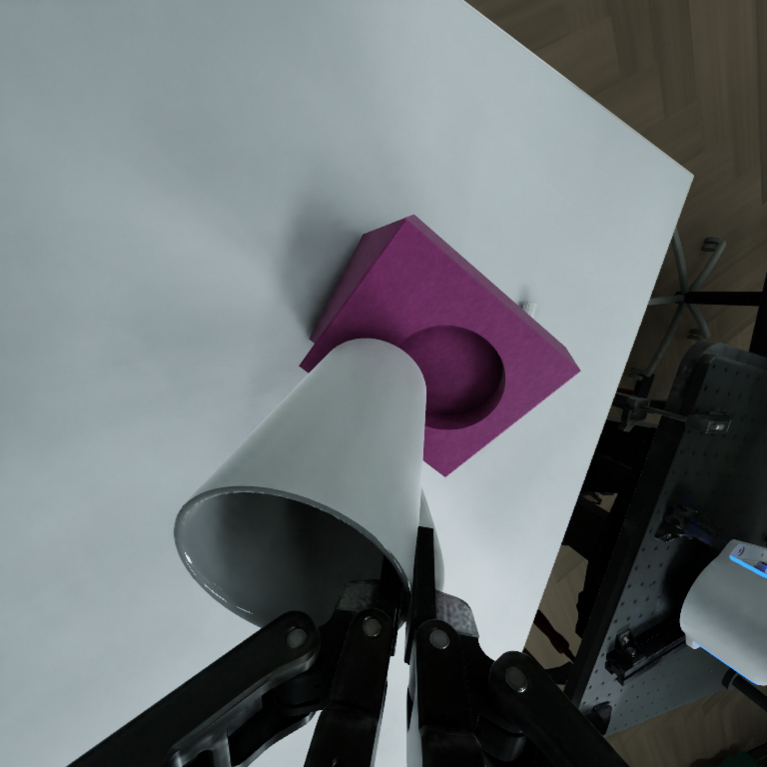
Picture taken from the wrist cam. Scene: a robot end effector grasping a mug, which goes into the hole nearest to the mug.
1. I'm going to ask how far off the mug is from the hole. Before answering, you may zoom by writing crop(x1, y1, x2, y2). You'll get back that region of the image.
crop(160, 200, 630, 670)
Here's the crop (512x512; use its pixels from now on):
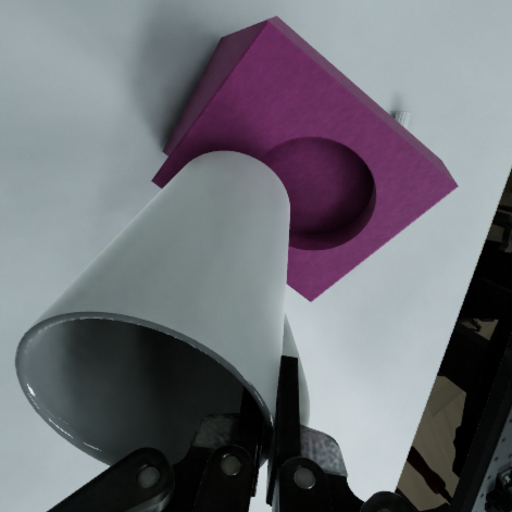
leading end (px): [230, 205]
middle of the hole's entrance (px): [309, 197]
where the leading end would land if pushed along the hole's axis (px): [234, 198]

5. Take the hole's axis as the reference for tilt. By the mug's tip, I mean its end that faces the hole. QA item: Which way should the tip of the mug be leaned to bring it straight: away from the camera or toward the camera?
The tip should be leaned 2° away from the camera.

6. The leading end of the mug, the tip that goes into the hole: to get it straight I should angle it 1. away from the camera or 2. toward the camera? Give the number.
1

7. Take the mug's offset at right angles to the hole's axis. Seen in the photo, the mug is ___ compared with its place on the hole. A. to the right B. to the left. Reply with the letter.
B

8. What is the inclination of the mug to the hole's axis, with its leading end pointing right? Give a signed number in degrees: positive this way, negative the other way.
-1

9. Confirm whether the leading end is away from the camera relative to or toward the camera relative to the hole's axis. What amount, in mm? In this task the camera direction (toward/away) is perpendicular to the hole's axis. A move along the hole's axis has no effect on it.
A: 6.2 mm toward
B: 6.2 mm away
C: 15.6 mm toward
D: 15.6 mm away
D

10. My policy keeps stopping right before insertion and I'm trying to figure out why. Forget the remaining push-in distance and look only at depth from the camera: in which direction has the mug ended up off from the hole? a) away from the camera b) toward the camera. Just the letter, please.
a
